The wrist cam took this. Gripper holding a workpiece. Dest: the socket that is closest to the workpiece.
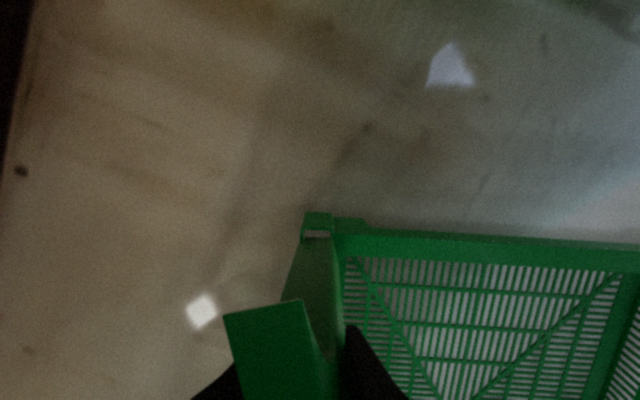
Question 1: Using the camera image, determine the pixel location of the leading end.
[319, 252]
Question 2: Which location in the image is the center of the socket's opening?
[316, 243]
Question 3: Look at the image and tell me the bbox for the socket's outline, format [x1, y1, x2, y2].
[301, 229, 331, 257]
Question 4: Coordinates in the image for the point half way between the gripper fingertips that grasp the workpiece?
[313, 339]
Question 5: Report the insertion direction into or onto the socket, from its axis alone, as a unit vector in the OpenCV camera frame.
[0.03, -0.32, 0.95]
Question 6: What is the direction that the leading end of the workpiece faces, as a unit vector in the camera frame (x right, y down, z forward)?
[0.02, -0.13, 0.99]
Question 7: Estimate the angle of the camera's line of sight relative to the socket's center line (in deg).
25°
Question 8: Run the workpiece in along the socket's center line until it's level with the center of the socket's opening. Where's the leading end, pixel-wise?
[319, 250]
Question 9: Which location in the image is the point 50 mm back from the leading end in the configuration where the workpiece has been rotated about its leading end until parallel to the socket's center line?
[315, 302]
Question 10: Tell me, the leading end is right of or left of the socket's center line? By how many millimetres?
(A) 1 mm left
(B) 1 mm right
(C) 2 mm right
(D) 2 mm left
C
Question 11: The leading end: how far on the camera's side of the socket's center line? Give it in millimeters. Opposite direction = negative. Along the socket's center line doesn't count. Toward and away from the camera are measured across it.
-4
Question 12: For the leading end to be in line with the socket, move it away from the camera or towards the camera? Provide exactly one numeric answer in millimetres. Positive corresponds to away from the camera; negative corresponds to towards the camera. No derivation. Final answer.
-4
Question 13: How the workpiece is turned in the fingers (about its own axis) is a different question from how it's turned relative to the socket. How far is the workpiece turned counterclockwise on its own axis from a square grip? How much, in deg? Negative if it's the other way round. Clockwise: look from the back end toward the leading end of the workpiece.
15
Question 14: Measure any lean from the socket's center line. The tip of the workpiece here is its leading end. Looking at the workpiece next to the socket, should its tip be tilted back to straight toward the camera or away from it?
Its tip should be tilted back toward the camera.
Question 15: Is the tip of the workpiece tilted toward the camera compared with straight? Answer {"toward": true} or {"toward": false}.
{"toward": false}
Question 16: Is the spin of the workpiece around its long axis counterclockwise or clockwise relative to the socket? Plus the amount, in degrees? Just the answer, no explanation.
counterclockwise, 16°
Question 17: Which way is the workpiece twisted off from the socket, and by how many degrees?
Counterclockwise, 16°
